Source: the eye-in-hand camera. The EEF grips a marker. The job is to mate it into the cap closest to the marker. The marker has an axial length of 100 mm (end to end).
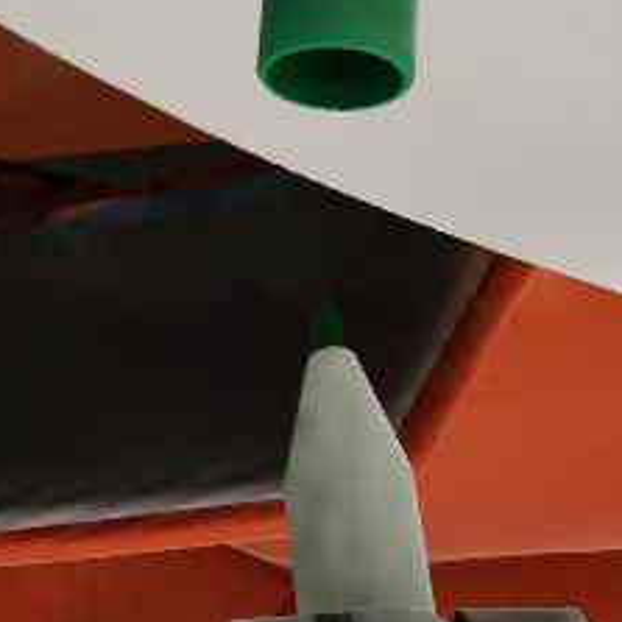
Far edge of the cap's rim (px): [332, 108]
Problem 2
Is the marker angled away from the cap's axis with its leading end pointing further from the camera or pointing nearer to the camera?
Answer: Further
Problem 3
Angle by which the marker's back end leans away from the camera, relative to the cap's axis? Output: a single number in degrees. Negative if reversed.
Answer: -6
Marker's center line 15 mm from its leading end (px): [349, 494]
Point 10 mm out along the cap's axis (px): [325, 210]
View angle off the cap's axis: 63°
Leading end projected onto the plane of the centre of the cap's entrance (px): [336, 75]
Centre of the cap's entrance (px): [334, 78]
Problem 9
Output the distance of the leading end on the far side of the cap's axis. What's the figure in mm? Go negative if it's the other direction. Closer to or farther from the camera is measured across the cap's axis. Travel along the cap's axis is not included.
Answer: 0
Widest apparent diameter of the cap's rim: 137 px
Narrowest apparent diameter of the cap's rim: 61 px
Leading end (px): [321, 290]
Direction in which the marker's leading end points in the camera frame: [-0.04, -0.87, 0.49]
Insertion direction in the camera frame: [0.13, -0.92, 0.37]
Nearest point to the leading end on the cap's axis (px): [319, 292]
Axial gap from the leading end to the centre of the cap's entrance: 16 mm
